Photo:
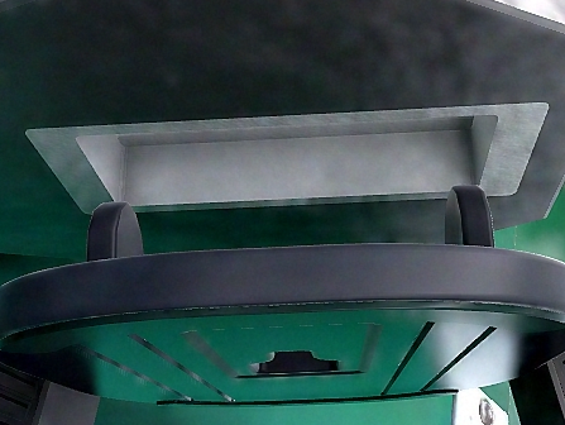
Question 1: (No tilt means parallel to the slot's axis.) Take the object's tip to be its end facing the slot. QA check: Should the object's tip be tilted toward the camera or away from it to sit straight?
The tip should be tilted 8° away from the camera.

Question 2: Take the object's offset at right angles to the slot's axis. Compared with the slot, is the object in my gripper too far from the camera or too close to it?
It's too close to the camera.

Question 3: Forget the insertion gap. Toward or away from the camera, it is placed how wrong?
Too much toward the camera

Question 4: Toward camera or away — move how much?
2.7 mm away from the camera.
